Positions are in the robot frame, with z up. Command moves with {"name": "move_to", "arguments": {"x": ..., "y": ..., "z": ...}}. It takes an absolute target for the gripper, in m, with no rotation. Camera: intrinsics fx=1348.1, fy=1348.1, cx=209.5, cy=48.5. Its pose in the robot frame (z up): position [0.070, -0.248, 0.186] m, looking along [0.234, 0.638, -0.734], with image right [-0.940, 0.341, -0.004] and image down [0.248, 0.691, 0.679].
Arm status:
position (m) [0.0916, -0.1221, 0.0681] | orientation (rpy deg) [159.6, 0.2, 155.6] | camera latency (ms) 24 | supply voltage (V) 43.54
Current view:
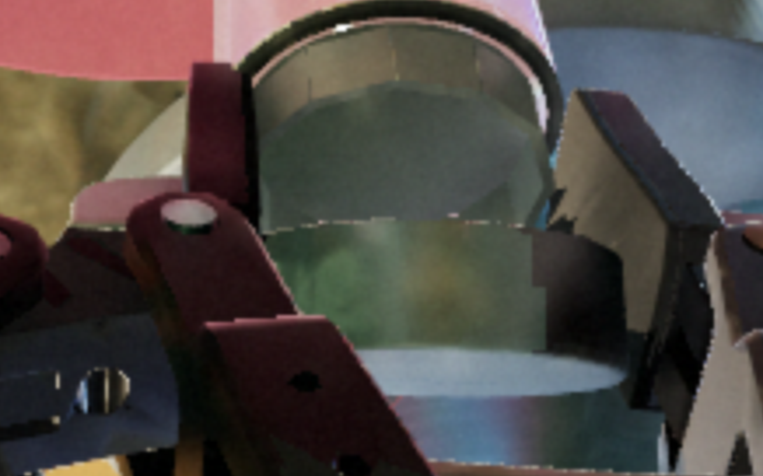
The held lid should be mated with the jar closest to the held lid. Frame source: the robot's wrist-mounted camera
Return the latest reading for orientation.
[159.6, 0.2, 155.6]

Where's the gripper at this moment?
[0.0916, -0.1221, 0.0681]

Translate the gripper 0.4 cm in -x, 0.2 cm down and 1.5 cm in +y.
{"name": "move_to", "arguments": {"x": 0.0876, "y": -0.1071, "z": 0.0661}}
